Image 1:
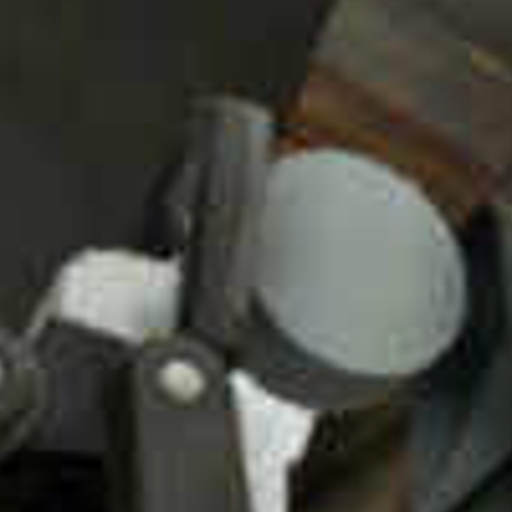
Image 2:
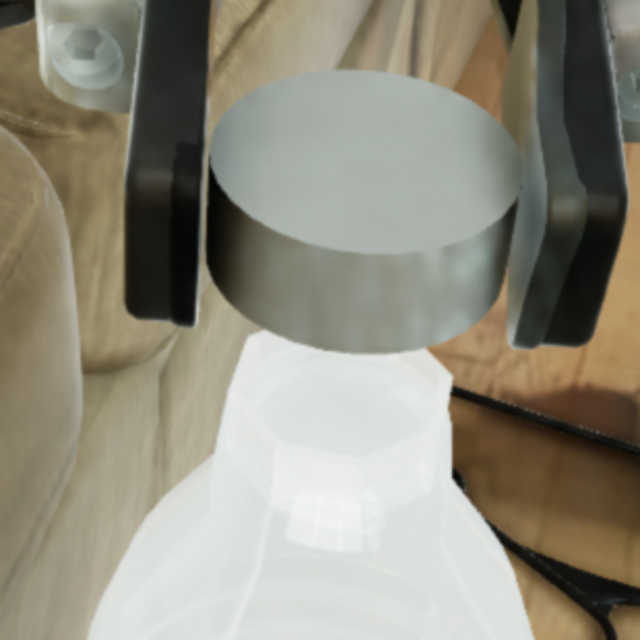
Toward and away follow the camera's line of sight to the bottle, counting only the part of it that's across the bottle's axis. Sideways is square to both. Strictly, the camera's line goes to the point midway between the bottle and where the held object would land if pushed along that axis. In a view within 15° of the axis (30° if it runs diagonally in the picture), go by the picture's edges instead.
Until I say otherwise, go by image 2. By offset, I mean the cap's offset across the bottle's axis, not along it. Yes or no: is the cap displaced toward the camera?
Yes
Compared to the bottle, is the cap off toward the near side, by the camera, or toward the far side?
Toward the near side, 3.0 mm.
